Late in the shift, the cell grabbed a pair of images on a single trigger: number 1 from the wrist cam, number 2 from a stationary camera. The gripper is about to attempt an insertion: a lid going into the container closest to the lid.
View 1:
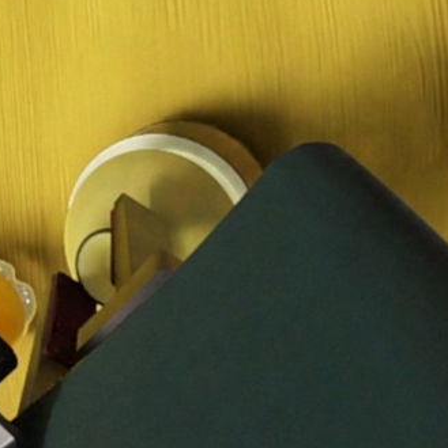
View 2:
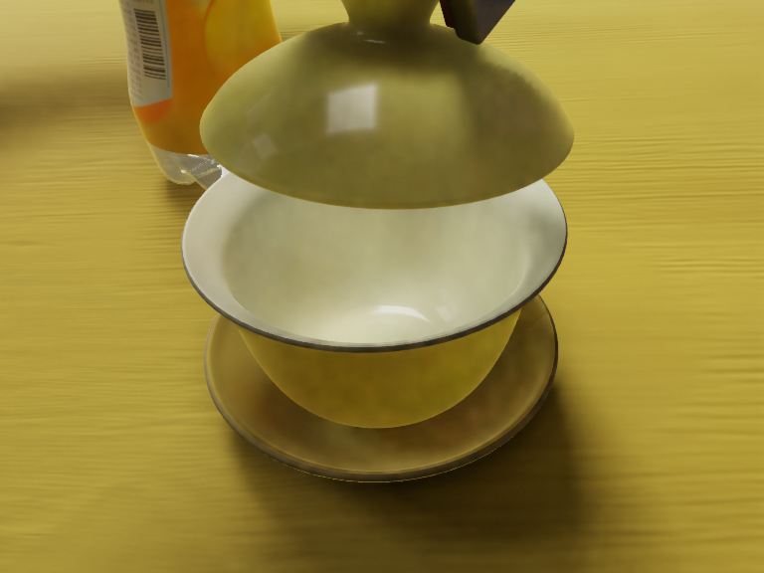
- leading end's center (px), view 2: (387, 121)

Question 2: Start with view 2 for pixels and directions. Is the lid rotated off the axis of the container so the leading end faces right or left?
left

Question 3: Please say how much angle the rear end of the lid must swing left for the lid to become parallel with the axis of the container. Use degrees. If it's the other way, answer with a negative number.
+3
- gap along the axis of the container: 27.2 mm
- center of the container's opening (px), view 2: (373, 215)
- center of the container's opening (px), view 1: (157, 237)
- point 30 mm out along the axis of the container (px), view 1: (131, 259)
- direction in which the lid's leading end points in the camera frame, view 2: [-0.02, 0.81, 0.59]

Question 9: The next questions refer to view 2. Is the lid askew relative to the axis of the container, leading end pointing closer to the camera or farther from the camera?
closer

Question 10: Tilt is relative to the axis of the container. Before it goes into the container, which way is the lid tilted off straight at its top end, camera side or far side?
Far side
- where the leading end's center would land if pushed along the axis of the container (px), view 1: (171, 228)

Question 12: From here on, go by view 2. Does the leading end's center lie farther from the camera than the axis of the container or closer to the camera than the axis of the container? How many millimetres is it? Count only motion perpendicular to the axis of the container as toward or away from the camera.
6.5 mm closer

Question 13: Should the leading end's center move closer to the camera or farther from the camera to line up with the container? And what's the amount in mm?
6.5 mm farther
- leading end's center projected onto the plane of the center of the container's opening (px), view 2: (391, 230)

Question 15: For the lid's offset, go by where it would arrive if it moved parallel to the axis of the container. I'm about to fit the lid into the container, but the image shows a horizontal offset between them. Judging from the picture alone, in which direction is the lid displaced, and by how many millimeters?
Right, 3.9 mm.
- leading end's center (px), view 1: (149, 248)
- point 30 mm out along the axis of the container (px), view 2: (366, 95)
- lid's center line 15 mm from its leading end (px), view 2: (388, 47)
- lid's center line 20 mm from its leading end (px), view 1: (126, 261)
